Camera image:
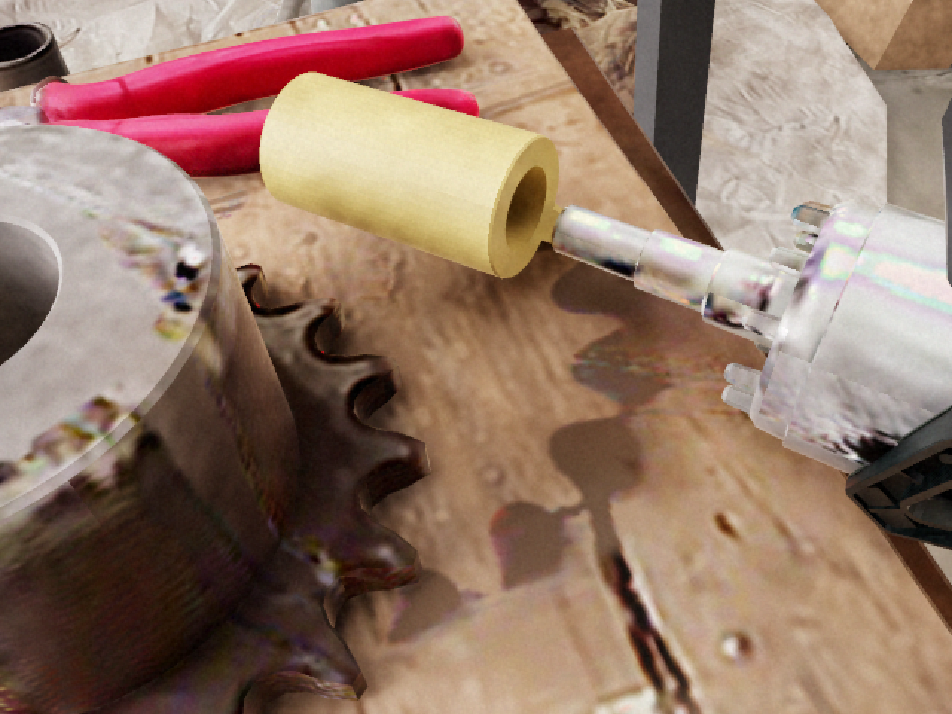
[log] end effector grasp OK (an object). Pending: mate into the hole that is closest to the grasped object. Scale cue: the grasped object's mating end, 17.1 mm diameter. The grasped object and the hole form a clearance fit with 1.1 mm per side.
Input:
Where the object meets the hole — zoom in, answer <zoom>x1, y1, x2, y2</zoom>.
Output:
<zoom>450, 0, 930, 480</zoom>
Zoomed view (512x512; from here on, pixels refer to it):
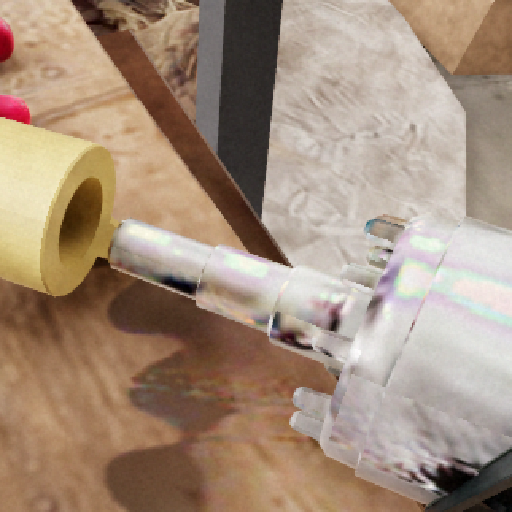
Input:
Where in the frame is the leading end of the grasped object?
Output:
(117, 241)
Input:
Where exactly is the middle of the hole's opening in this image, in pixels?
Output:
(81, 222)
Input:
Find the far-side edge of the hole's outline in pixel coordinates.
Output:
(97, 227)
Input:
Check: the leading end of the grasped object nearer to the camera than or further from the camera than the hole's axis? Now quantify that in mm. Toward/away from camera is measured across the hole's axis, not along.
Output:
further, 8.9 mm
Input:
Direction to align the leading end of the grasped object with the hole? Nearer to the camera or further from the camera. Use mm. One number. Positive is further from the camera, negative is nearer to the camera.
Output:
-8.9
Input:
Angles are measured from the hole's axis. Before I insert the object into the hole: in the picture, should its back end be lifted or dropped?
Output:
Lifted
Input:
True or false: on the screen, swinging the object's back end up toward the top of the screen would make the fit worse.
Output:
False
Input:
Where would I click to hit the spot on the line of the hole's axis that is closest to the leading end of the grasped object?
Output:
(105, 230)
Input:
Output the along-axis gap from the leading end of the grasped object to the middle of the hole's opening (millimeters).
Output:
5.7 mm
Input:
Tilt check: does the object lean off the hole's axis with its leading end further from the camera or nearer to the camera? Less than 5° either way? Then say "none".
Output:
none
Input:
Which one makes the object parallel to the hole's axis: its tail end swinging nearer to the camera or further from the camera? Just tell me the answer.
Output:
nearer
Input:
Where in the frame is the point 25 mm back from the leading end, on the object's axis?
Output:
(226, 281)
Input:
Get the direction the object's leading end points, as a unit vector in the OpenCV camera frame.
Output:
[-0.87, -0.37, 0.33]
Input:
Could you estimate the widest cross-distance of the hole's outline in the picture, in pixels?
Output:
95 px
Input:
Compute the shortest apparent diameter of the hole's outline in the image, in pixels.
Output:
36 px
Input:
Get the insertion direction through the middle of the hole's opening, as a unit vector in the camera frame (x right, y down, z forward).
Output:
[-0.86, -0.33, 0.38]
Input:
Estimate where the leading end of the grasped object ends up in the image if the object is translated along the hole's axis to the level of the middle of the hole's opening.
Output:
(94, 234)
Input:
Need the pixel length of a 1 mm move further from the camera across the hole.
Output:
1.8
